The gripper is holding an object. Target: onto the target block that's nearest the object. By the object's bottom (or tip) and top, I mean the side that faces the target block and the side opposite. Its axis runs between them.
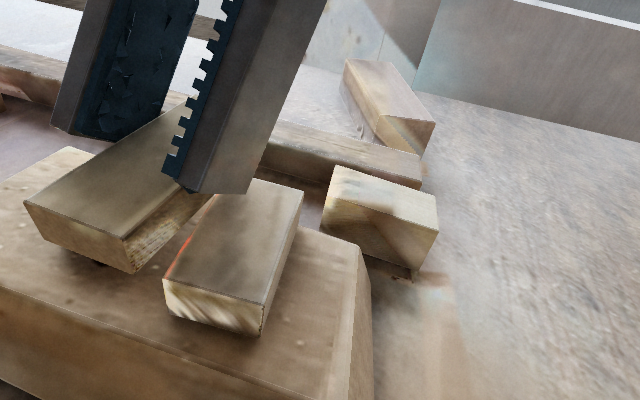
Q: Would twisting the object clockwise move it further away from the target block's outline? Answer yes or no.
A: Yes
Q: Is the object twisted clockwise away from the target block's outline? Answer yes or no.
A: Yes
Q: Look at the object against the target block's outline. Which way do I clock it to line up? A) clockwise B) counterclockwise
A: B
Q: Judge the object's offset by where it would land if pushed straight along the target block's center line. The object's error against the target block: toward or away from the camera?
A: Away
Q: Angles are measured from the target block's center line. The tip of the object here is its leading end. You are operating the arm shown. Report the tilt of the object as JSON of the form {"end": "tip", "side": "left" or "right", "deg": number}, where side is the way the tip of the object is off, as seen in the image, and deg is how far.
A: {"end": "tip", "side": "right", "deg": 2}
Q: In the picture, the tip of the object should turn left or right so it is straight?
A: left
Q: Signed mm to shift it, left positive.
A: -18.9 mm
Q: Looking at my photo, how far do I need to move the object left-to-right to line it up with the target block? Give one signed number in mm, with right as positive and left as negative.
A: +18.9 mm
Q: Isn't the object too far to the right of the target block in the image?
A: No
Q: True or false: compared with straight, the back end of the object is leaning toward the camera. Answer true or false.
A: true
